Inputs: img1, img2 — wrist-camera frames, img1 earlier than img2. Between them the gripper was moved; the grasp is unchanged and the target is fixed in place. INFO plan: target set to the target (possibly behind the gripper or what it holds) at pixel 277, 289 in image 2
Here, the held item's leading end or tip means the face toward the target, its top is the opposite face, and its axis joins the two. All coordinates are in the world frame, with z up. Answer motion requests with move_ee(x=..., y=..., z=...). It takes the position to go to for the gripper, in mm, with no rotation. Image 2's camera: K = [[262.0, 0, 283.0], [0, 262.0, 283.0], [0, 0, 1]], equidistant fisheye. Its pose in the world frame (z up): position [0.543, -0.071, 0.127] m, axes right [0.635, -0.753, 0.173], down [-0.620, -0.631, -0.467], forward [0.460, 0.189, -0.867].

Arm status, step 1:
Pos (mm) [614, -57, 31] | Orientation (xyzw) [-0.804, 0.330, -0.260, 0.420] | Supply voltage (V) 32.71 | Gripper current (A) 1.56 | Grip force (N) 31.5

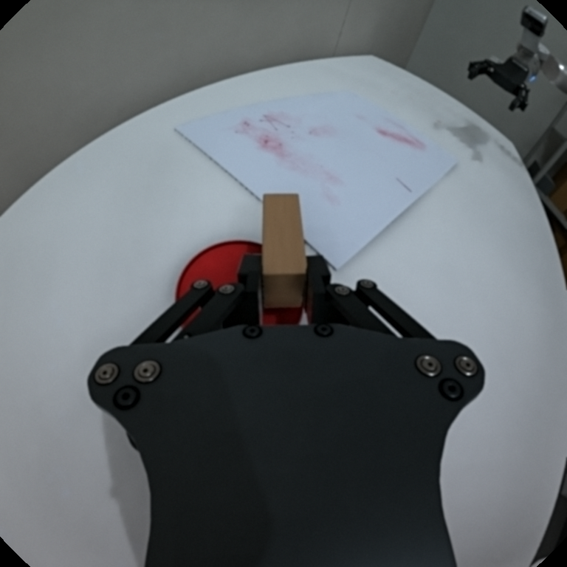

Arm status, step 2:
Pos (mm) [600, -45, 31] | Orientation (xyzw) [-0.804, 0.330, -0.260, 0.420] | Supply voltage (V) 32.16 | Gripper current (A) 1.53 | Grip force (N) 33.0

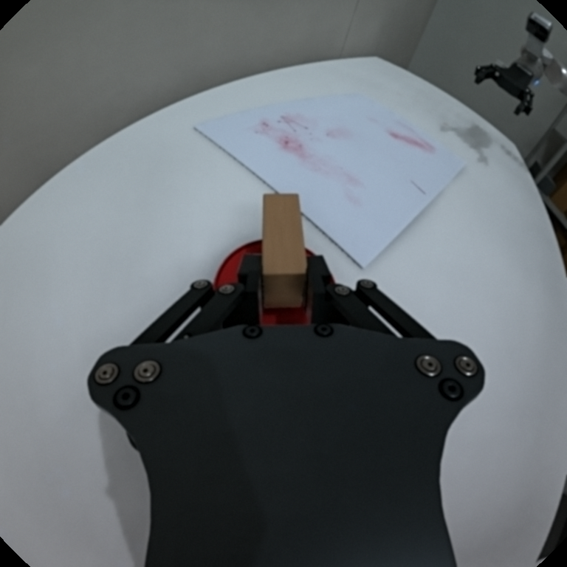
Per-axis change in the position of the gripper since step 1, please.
[-14, 12, 0]

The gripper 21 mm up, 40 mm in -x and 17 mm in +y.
move_ee(x=560, y=-28, z=52)

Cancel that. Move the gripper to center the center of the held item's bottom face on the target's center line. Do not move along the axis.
move_ee(x=591, y=-52, z=31)
